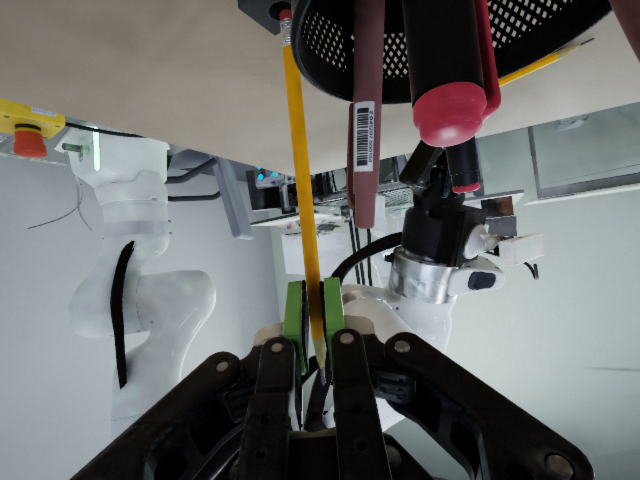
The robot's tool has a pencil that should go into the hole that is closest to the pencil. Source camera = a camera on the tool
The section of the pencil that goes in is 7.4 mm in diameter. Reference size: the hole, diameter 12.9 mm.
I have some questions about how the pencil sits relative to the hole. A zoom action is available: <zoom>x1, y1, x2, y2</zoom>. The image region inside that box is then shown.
<zoom>250, 0, 350, 100</zoom>
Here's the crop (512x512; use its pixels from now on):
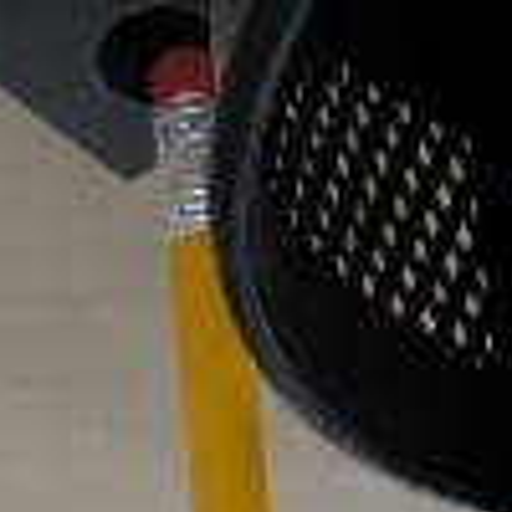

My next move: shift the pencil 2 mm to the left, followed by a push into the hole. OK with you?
Not yet. Swing the pencil's tail end 4° nearer to the camera, pivoting on its leading end. Then make that move, and slide it straight in.
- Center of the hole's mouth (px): [163, 58]
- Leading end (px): [186, 66]
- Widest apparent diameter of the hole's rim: 137 px
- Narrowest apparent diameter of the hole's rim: 99 px
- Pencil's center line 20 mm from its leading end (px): [208, 286]
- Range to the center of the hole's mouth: 19.0 cm
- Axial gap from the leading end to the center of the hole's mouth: 1 mm
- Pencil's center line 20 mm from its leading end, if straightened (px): [209, 278]
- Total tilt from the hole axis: 4°
